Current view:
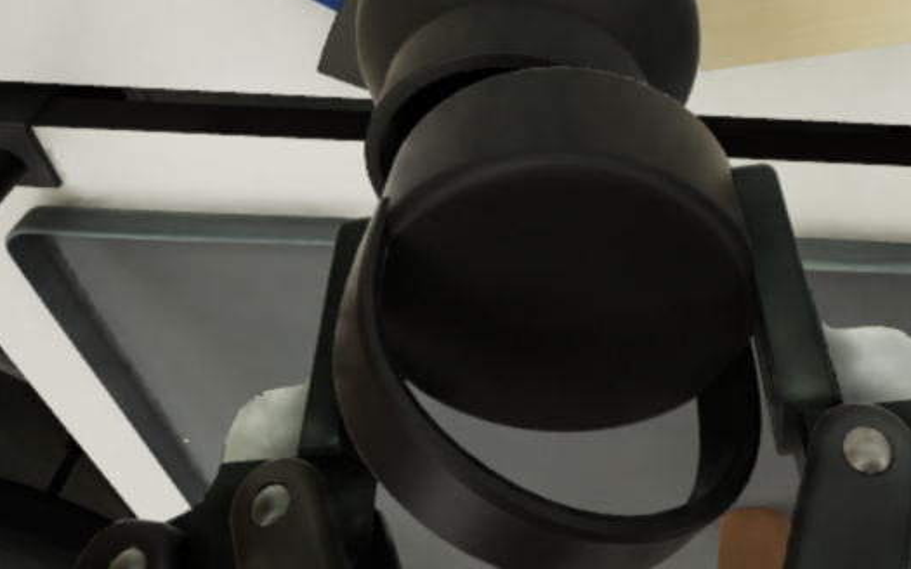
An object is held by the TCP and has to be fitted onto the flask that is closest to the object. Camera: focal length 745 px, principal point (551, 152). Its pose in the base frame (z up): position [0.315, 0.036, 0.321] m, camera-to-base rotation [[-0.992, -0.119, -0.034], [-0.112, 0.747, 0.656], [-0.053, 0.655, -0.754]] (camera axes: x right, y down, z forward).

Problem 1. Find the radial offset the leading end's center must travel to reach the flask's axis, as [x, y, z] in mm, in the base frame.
[9.9, -1.7, 0.0]
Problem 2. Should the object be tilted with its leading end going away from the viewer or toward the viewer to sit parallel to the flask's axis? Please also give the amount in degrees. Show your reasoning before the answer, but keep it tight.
If it were straight, the object would be seen about 46° from end-on
It's seen about 41° from end-on
Its back end leans 46 - 41 = 5° toward the viewer, so its leading end points away from the viewer
Final answer: 5° toward
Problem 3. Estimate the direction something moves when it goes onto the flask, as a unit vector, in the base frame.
[0.00, 0.00, -1.00]
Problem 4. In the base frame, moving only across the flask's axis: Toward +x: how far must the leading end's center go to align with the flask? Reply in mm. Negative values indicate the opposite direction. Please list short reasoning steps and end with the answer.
Move to the right ≈ -9.8 mm, along [-1.00, -0.03, 0.00]
Move away from the viewer ≈ -1.9 mm, along [-0.03, 1.00, 0.00]
x: -9.8 × -1.0 + -1.9 × -0.03 = 9.9 mm
Final answer: 9.9
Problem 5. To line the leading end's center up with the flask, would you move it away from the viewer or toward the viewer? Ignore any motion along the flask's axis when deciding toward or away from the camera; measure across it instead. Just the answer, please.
toward
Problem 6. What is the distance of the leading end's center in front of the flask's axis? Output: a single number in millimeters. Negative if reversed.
-1.9
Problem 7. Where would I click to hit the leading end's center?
(561, 215)
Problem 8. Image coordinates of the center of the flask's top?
(509, 175)
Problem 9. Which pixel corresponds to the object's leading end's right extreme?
(733, 231)
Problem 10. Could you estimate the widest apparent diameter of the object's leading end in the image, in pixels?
349
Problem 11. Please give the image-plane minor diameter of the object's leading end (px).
264
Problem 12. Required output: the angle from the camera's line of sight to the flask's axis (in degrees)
43
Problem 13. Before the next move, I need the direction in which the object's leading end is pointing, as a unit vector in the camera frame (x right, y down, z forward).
[0.03, -0.60, 0.80]
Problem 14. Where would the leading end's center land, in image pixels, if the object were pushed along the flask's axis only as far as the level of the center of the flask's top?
(563, 188)
